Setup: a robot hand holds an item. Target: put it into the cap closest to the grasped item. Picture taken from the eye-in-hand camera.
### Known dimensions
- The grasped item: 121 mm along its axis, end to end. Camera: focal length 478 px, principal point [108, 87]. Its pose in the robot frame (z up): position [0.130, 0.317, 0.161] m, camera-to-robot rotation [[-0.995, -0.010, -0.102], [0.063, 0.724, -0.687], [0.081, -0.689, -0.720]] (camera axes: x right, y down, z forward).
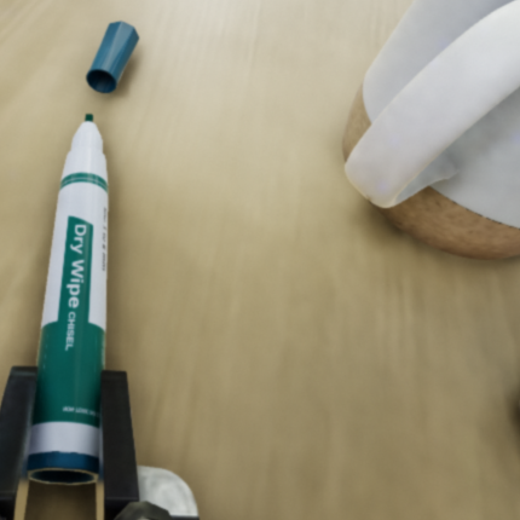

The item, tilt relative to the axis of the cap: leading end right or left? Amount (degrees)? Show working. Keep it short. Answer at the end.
Leading end at [89, 115]
50 mm back along its center line: [81, 217]
If it were straight, that would be at [44, 215]
The difference has a component of 34.5 px right
At about 2.86 px/mm, that's 34.5 / 2.86 = 12.1 mm
Its tail end leans asin(12.1 / 50) = 14° that way, so its leading end points left
=> left, 14°
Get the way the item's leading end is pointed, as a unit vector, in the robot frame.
[-0.09, -0.99, -0.07]
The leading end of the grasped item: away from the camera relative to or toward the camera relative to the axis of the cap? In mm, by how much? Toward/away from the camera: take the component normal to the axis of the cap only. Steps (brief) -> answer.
Leading end at [89, 115], cap at [101, 81]
Gap along the axis ≈ 17.7 mm
Pushed straight in, it lands at [101, 87]
Its miss has a component of 5.3 px away from the camera
Scale that way ≈ 1.53 px/mm
Offset = 5.3 / 1.53 = 3.5 mm
=> away, 3.5 mm
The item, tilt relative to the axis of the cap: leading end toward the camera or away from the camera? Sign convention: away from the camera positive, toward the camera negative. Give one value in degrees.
7
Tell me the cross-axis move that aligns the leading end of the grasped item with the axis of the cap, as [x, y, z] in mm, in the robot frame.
[0.5, -0.2, 3.6]
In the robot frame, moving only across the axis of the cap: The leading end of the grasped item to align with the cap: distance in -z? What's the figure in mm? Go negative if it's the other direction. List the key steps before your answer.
Move right ≈ -1.3 mm, along [-0.91, 0.34, -0.22]
Move away from the camera ≈ -3.4 mm, along [0.21, -0.07, -0.98]
z: -1.3 × -0.22 + -3.4 × -0.98 = 3.6 mm
=> -3.6
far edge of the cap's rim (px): [97, 90]
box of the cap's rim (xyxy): [87, 70, 115, 92]
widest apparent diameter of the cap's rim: 29 px
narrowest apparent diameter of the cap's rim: 20 px
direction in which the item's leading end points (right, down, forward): [0.02, -0.67, 0.74]
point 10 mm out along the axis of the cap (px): [94, 96]
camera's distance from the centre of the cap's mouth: 21.3 cm
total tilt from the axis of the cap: 16°
